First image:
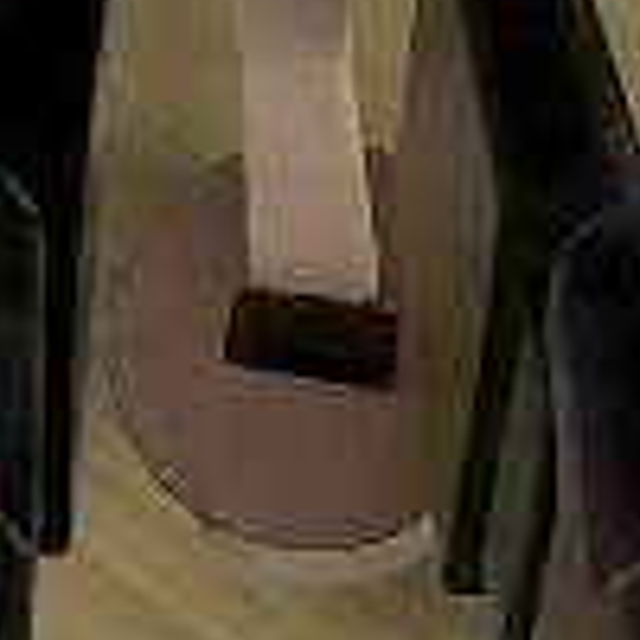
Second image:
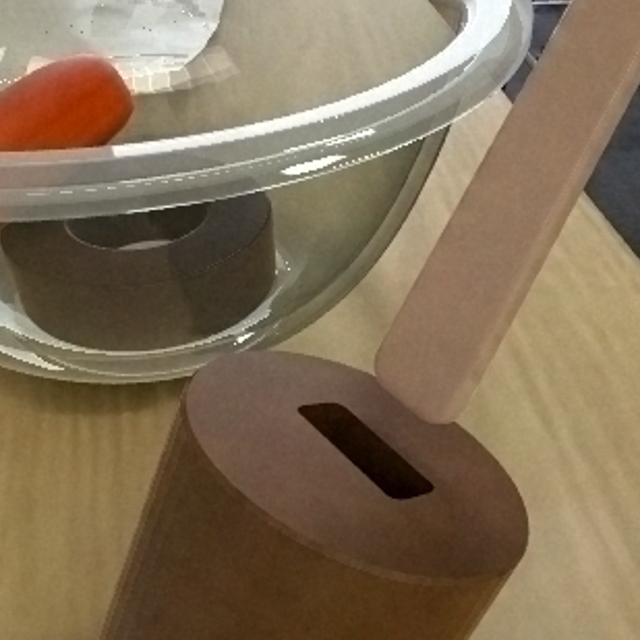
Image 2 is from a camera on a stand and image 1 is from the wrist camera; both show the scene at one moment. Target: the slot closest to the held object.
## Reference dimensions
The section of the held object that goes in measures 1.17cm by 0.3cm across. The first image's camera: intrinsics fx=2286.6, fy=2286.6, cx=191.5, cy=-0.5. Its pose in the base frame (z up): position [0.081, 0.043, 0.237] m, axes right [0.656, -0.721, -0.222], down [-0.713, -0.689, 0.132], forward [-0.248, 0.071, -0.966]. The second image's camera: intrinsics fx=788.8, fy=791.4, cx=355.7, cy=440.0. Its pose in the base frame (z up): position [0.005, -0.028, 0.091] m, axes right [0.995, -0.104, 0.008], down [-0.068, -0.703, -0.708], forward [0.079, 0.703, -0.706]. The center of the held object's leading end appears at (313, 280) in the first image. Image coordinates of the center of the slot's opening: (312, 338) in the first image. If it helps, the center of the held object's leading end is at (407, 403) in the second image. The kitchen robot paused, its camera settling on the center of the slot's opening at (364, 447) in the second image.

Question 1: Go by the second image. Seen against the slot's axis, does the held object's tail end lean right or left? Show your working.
Leading end at (407, 403)
30 mm back along its center line: (556, 128)
If it were straight, that would be at (548, 124)
The difference has a component of 9.8 px right
At about 11.2 px/mm, that's 9.8 / 11.2 = 0.9 mm
Its tail end leans asin(0.9 / 30) = 2° that way, so its leading end points left
Answer: Right

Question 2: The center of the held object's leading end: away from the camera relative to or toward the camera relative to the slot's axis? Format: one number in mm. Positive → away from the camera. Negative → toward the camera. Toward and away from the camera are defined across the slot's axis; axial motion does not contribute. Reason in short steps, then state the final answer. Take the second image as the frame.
Leading end at (407, 403), slot at (364, 447)
Gap along the axis ≈ 4.8 mm
Pushed straight in, it lands at (388, 440)
Its miss has a component of 17.5 px away from the camera
Scale that way ≈ 4.24 px/mm
Offset = 17.5 / 4.24 = 4.1 mm
Answer: 4.1

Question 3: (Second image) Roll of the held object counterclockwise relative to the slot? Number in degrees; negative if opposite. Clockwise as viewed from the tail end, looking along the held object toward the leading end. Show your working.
Across its leading end, its midline runs from (373, 375) to (443, 433)
Matched to the slot, that would run from (373, 375) to (442, 433)
So it's rolled about 1° counterclockwise
Answer: 1

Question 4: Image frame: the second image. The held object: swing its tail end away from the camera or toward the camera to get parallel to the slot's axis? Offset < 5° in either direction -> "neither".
neither
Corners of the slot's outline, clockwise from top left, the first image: (234, 285), (404, 314), (391, 393), (220, 362)
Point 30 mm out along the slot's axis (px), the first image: (301, 276)
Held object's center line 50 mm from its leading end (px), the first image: (300, 107)
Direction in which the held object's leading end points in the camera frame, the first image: [0.07, 0.36, 0.93]
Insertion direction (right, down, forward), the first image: [0.08, 0.31, 0.95]
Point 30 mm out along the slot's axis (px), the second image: (500, 171)
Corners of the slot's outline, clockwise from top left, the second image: (292, 406), (339, 401), (439, 490), (394, 502)
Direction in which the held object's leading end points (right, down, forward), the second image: [-0.42, 0.81, 0.41]
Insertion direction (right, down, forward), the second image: [-0.39, 0.80, 0.46]
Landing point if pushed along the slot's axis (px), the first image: (314, 290)

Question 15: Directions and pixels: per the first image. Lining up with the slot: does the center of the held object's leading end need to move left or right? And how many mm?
Left, 0.3 mm
